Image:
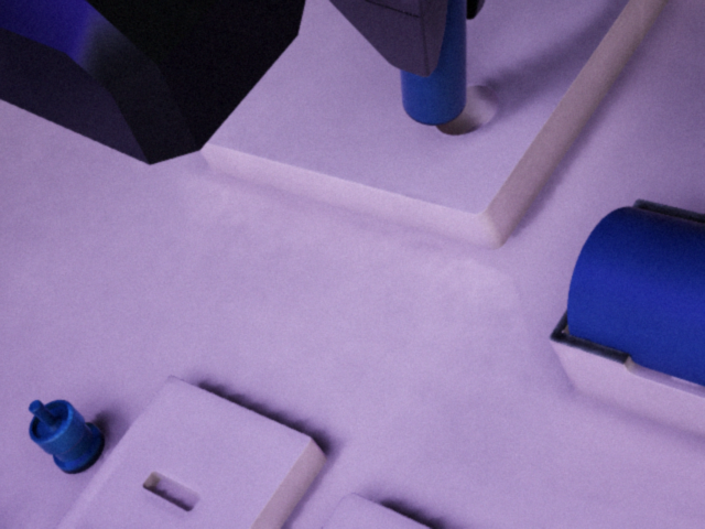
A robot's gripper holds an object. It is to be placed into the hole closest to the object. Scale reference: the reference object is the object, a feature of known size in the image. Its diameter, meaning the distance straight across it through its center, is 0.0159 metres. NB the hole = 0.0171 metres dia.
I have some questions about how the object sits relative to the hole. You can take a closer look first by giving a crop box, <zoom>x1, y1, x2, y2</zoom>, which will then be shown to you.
<zoom>340, 40, 510, 210</zoom>
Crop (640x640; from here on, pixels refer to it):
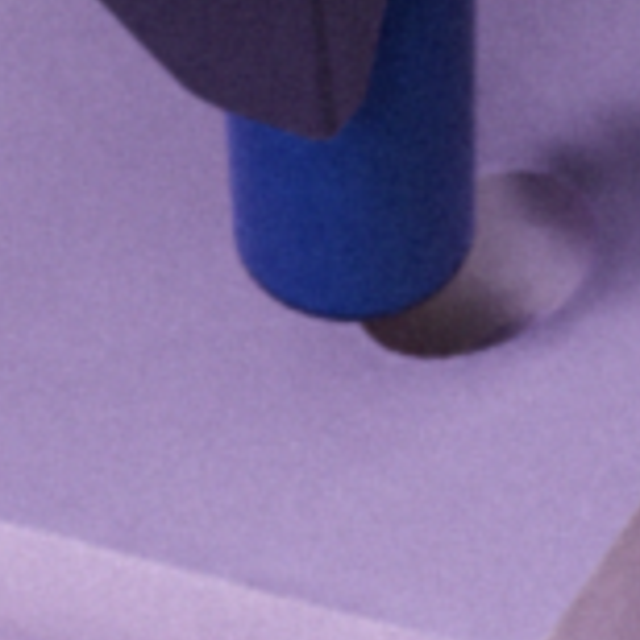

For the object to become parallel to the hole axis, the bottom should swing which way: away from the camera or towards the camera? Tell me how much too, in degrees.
18 degrees towards

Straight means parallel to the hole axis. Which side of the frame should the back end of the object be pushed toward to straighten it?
Left

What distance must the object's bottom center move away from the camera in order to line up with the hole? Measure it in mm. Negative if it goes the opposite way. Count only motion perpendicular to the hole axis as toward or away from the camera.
5.1

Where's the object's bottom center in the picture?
(354, 226)

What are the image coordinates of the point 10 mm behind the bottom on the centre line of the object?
(350, 135)

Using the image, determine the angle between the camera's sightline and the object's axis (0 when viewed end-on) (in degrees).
35

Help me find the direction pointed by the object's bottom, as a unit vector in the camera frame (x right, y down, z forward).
[0.08, 0.47, 0.88]

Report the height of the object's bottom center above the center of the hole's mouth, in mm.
11.7

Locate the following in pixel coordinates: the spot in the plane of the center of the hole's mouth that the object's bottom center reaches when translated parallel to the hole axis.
(415, 346)

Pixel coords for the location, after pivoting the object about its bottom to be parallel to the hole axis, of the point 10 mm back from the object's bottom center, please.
(299, 118)
